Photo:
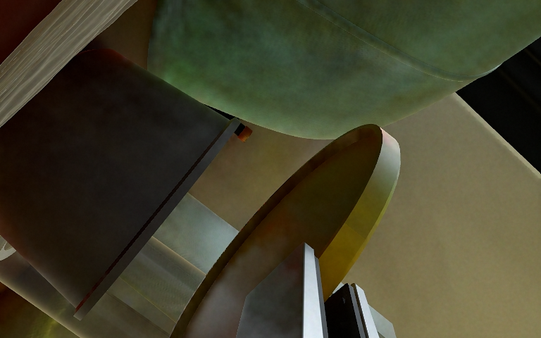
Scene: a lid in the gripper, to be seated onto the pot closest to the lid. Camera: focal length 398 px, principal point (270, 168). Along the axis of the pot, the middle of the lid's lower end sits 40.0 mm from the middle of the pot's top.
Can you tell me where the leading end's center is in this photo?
(260, 247)

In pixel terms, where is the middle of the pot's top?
(166, 213)

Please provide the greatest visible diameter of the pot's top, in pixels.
256 px

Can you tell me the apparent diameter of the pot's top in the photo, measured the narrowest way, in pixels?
6 px

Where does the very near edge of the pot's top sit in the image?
(165, 220)

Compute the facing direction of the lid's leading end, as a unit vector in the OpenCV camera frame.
[-0.76, -0.64, -0.15]

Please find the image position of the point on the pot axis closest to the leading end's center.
(238, 268)

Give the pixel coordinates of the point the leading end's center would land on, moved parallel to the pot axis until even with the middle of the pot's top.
(185, 189)

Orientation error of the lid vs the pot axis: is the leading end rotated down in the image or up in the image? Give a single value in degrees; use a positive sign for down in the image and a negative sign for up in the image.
-1
